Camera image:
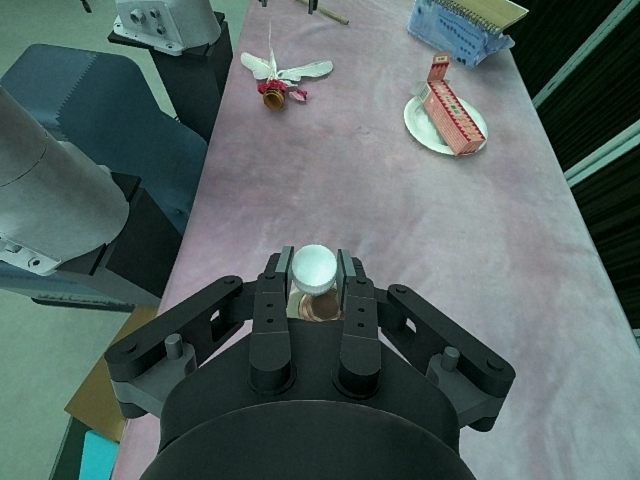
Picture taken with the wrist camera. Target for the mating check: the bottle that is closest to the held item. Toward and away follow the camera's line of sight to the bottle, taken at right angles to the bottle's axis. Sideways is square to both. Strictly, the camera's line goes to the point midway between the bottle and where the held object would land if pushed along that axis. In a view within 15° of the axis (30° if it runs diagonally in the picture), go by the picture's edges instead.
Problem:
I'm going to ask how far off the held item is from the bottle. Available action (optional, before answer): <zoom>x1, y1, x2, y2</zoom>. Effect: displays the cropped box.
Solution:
<zoom>230, 190, 360, 320</zoom>
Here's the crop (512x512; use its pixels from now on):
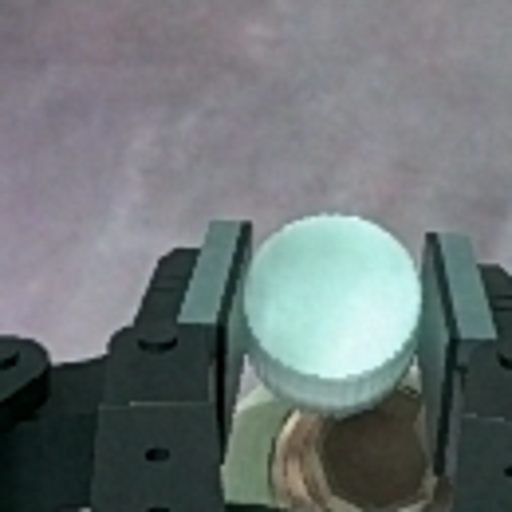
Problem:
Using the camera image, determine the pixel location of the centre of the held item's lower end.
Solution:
(331, 332)
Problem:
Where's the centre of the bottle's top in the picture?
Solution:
(381, 447)
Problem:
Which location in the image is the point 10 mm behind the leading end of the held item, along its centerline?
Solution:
(332, 308)
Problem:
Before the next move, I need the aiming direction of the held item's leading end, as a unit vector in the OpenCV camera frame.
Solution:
[-0.03, 0.49, 0.87]
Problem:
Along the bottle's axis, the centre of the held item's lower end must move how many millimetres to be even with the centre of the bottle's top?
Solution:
Hard to tell from nearly end-on: roughly 0 to 19 mm. A look from the side would settle it.
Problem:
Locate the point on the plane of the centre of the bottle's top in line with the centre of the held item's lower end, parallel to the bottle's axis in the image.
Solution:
(323, 360)
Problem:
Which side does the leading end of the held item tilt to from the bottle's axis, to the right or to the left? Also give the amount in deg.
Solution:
5 degrees right
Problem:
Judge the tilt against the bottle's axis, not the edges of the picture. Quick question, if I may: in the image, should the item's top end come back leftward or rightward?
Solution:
It should come back 5° rightward.
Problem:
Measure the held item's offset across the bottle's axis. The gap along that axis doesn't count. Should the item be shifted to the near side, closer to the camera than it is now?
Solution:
Yes
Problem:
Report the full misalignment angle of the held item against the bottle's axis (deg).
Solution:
6
